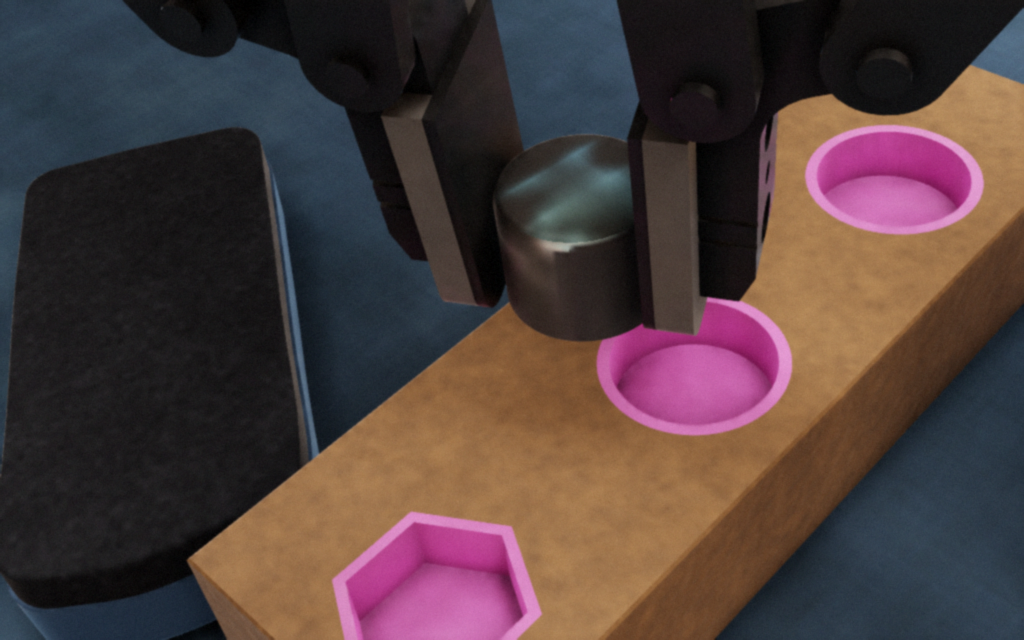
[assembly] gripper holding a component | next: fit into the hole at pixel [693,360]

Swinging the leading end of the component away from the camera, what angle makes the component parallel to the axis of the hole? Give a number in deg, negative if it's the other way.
-1
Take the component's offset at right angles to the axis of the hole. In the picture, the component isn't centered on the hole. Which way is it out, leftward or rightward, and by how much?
Leftward, 15.3 mm
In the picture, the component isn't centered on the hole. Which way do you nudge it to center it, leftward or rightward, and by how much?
Rightward, 15.3 mm
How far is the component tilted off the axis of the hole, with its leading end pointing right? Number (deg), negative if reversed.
0
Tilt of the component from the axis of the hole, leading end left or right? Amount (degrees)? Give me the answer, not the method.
0 deg
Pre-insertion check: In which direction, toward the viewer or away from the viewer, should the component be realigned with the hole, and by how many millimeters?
Away from the viewer, 14.2 mm
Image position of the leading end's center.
(587, 283)
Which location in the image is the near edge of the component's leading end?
(587, 342)
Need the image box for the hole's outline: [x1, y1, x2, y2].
[609, 301, 778, 424]
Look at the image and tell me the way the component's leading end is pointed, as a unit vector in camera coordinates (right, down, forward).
[0.11, 0.69, 0.71]
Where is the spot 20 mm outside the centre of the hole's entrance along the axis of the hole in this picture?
(692, 271)
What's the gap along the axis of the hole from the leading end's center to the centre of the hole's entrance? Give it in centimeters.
3.22 cm
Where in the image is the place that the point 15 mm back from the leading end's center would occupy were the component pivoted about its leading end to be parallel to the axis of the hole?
(579, 201)
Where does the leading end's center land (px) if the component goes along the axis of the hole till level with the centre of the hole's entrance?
(600, 430)
